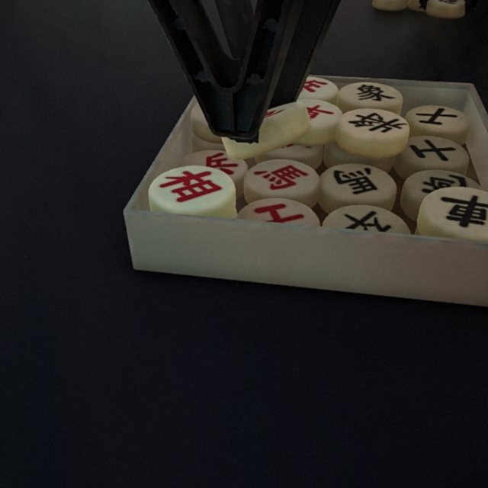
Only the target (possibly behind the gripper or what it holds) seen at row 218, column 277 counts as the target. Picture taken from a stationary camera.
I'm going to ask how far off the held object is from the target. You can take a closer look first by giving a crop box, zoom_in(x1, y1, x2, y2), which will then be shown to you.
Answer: zoom_in(140, 70, 380, 310)
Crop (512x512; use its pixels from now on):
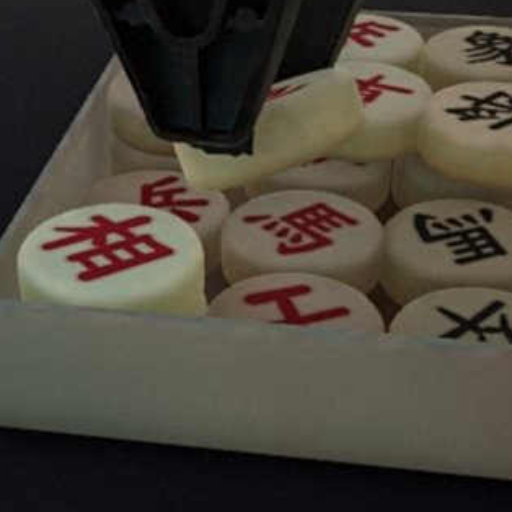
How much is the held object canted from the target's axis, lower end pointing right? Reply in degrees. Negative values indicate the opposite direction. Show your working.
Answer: Lower end at [280, 159]
10 mm back along its center line: [256, 91]
If it were straight, that would be at [281, 93]
The difference has a component of 26.1 px left
At about 7.32 px/mm, that's 26.1 / 7.32 = 3.6 mm
Its upper end leans asin(3.6 / 10) = 21° that way, so its lower end points right
=> 21
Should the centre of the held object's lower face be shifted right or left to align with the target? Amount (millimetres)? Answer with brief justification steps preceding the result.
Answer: Lower end at [280, 159], target at [292, 317]
Gap along the axis ≈ 19.4 mm
Pushed straight on, it lands at [277, 275]
Its miss has a component of 16.7 px left
Scale that way ≈ 6.79 px/mm
Offset = 16.7 / 6.79 = 2.5 mm
=> right, 2.5 mm
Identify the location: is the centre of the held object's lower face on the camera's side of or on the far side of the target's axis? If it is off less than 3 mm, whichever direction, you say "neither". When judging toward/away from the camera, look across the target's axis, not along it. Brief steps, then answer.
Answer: Lower end at [280, 159], target at [292, 317]
Gap along the axis ≈ 19.4 mm
Pushed straight on, it lands at [277, 275]
Its miss has a component of 41.1 px away from the camera
Scale that way ≈ 3.8 px/mm
Offset = 41.1 / 3.8 = 10.8 mm
=> far side
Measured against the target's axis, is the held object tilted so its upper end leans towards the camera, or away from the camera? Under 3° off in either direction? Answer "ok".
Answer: away
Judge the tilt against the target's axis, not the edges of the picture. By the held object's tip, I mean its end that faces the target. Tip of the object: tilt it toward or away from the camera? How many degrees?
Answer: Away, 18°
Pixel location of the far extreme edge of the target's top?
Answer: [293, 268]
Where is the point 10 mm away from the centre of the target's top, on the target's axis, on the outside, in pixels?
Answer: [294, 258]
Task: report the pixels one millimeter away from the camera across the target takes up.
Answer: 4.0
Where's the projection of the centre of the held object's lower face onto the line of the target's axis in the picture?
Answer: [296, 198]
